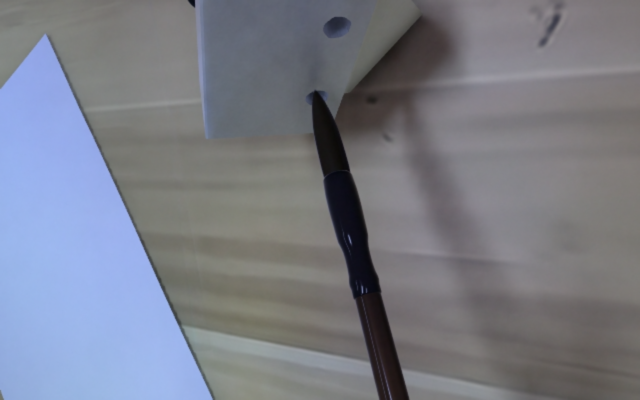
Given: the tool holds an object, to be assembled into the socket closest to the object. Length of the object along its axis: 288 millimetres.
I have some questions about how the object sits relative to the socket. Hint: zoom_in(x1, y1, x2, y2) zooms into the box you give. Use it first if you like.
zoom_in(280, 30, 400, 150)
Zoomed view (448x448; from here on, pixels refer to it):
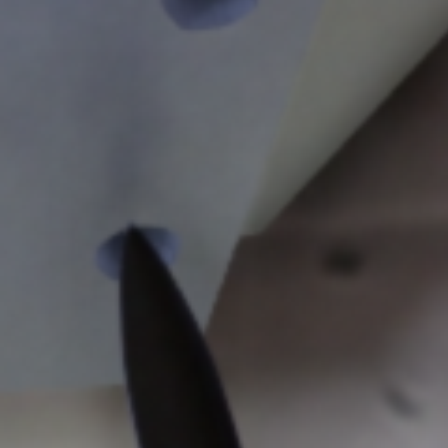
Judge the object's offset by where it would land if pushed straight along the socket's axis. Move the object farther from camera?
Yes
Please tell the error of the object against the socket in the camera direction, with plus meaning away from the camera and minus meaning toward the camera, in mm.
-6.6 mm
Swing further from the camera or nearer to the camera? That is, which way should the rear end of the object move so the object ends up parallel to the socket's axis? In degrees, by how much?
1° further
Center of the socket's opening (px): (137, 253)
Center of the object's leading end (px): (130, 223)
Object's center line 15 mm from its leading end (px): (164, 355)
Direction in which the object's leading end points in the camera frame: [-0.21, -0.88, 0.42]
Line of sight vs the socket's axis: 54°
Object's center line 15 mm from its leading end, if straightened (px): (162, 356)
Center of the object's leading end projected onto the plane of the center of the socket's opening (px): (127, 211)
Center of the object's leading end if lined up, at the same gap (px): (140, 265)
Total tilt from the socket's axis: 1°
